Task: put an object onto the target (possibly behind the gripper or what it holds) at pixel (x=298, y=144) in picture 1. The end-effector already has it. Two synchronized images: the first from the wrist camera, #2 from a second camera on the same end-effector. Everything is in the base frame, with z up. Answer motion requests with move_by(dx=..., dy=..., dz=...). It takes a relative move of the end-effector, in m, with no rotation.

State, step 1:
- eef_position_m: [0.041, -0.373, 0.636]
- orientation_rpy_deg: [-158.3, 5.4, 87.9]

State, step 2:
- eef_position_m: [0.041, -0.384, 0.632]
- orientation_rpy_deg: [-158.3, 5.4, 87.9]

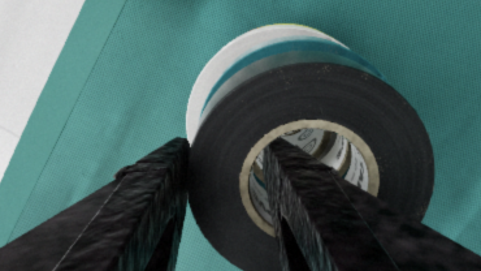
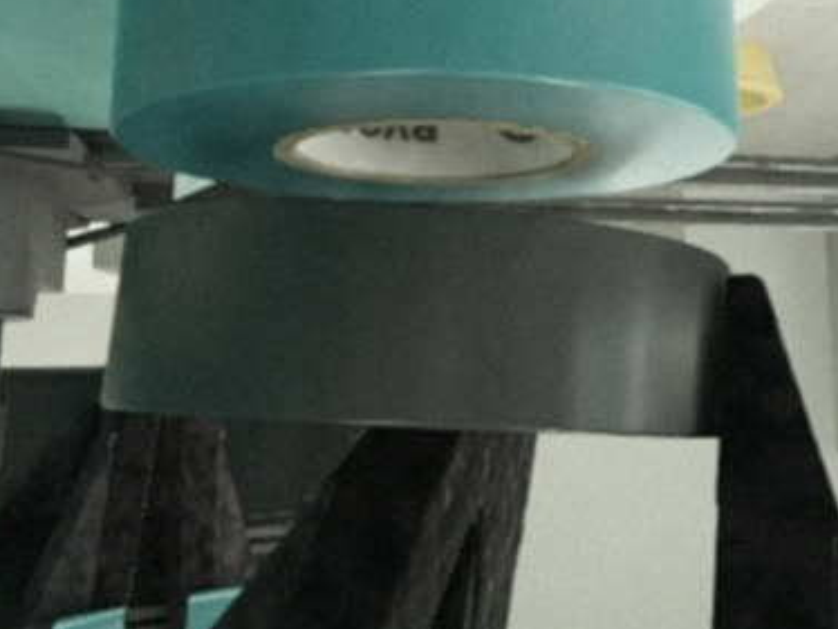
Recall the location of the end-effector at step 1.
[0.041, -0.373, 0.636]
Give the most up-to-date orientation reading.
[-158.3, 5.4, 87.9]
